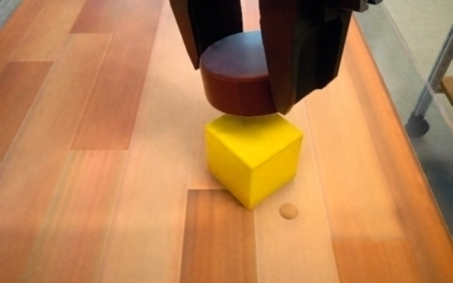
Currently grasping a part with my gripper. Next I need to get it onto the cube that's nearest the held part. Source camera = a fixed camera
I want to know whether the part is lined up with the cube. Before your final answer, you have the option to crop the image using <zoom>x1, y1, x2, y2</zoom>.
<zoom>130, 0, 330, 200</zoom>
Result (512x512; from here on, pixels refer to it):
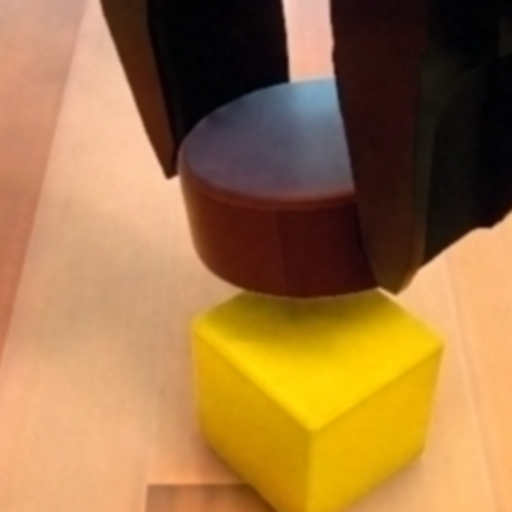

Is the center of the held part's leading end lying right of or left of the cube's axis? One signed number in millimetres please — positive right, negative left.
0.4

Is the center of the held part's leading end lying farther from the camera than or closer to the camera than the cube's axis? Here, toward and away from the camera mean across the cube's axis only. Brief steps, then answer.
Bottom at (325, 227), cube at (316, 328)
Gap along the axis ≈ 10.4 mm
Pushed straight on, it lands at (322, 276)
Its miss has a component of 53.0 px farther from the camera
Scale that way ≈ 4.22 px/mm
Offset = 53.0 / 4.22 = 12.6 mm
So: farther

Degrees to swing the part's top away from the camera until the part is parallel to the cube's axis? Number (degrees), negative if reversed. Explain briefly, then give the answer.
Bottom at (325, 227)
10 mm back along its center line: (318, 171)
If it were straight, that would be at (328, 175)
The difference has a component of 5.1 px farther from the camera
At about 3.92 px/mm, that's 5.1 / 3.92 = 1.3 mm
Its top leans asin(1.3 / 10) = 7° that way, so its bottom points closer to the camera
So: -7

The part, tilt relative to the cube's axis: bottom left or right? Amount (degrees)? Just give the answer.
right, 8°

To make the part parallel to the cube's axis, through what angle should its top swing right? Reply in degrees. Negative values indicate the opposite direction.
8

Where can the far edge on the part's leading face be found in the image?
(330, 164)

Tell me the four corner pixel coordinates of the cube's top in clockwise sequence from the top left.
(187, 319), (322, 244), (448, 338), (310, 429)

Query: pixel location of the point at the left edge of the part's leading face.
(196, 237)

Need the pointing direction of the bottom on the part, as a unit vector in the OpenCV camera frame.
[0.14, 0.77, 0.62]

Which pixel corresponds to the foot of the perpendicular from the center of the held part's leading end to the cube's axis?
(319, 280)
